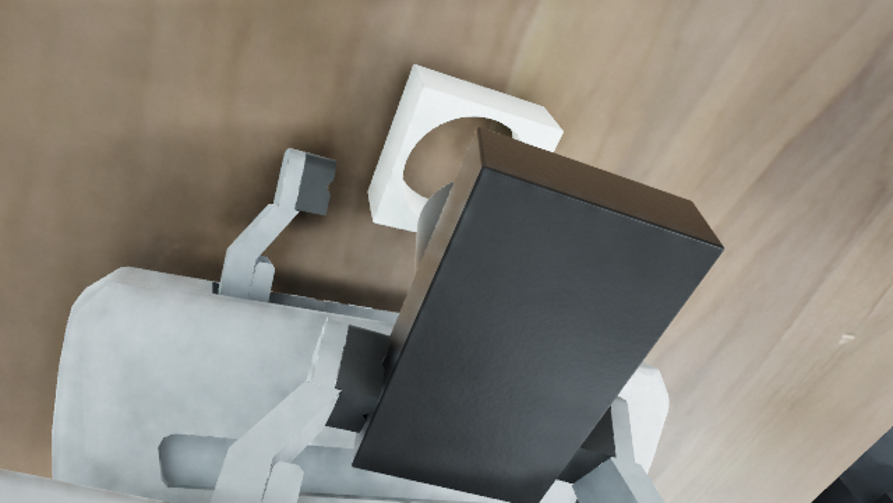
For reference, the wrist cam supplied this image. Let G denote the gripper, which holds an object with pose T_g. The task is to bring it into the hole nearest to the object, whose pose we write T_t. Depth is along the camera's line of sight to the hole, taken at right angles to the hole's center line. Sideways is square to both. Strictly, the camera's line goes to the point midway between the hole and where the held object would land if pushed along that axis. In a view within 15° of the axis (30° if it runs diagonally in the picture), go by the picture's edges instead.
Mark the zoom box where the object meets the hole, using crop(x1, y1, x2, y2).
crop(210, 0, 710, 500)
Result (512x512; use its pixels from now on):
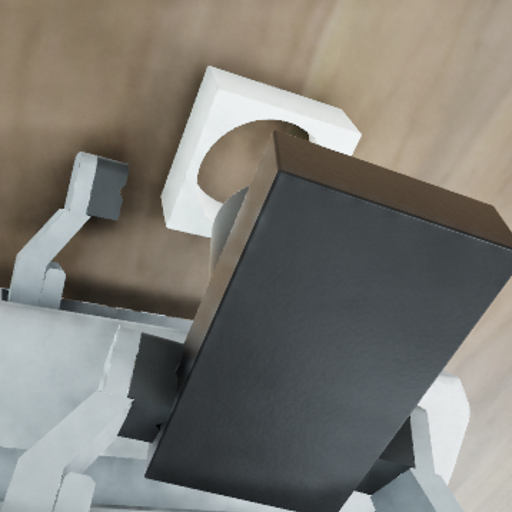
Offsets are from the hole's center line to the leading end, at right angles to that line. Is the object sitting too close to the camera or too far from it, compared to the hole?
Too far
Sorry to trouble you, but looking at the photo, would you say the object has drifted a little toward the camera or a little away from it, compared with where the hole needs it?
away
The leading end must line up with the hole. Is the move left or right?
Right
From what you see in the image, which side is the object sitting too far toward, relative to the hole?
The left
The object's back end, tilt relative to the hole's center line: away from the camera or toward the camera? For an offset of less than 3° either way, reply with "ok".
Toward
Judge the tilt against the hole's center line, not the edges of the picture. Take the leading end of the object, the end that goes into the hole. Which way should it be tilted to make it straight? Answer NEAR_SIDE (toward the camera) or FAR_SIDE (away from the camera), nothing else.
NEAR_SIDE
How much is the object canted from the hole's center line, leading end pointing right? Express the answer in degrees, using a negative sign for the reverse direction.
9
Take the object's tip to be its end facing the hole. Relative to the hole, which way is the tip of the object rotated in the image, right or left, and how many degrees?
Right, 9 degrees
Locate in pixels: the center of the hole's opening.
[262, 181]
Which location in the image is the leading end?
[274, 236]
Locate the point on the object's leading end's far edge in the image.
[294, 283]
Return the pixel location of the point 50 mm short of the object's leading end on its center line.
[285, 354]
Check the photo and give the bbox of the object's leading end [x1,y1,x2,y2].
[211, 179, 337, 286]
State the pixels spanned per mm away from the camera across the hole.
2.8
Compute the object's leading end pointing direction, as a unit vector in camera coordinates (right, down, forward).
[-0.01, -0.55, 0.83]
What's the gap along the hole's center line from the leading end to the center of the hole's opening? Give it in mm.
22.1 mm
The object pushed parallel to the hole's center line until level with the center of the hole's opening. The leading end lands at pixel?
[258, 197]
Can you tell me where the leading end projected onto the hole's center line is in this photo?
[279, 219]
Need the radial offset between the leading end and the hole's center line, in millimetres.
5.6 mm
